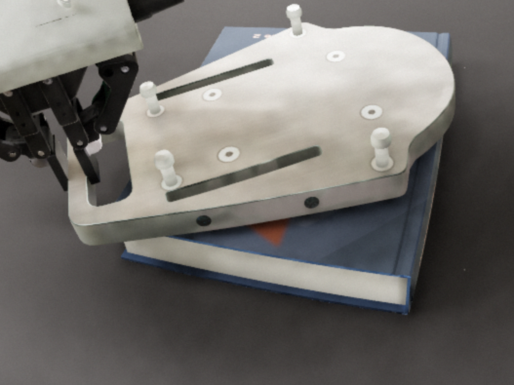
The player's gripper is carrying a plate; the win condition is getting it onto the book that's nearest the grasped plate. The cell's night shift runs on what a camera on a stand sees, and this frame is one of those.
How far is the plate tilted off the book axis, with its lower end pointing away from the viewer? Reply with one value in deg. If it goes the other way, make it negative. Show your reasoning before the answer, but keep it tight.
Lower end at (266, 134)
30 mm back along its center line: (259, 101)
If it were straight, that would be at (259, 102)
The difference has a component of 0.4 px away from the viewer
At about 0.92 px/mm, that's 0.4 / 0.92 = 0.4 mm
Its back end leans asin(0.4 / 30) = 1° that way, so its lower end points toward the viewer
Answer: -1

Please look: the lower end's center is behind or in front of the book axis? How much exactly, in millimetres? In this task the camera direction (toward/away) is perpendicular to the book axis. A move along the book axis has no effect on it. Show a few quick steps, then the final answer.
Lower end at (266, 134), book at (282, 119)
Gap along the axis ≈ 3.6 mm
Pushed straight on, it lands at (266, 138)
Its miss has a component of 15.3 px toward the viewer
Scale that way ≈ 0.91 px/mm
Offset = 15.3 / 0.91 = 16.8 mm
Answer: in front, 16.8 mm

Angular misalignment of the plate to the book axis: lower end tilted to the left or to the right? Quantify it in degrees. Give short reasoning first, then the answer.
Lower end at (266, 134)
30 mm back along its center line: (259, 101)
If it were straight, that would be at (259, 102)
The difference has a component of 0.0 px to the right
At about 1.47 px/mm, that's 0.0 / 1.47 = 0.0 mm
Its back end leans asin(0.0 / 30) = 0° that way
Answer: 0 degrees

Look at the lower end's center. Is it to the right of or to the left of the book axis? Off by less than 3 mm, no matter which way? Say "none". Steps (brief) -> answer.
Lower end at (266, 134), book at (282, 119)
Gap along the axis ≈ 3.6 mm
Pushed straight on, it lands at (266, 138)
Its miss has a component of 19.5 px to the left
Scale that way ≈ 1.38 px/mm
Offset = 19.5 / 1.38 = 14.1 mm
Answer: left
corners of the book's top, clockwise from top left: (224, 26), (424, 30), (372, 270), (101, 221)
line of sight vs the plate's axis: 49 degrees
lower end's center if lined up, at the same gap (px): (282, 115)
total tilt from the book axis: 1 degree
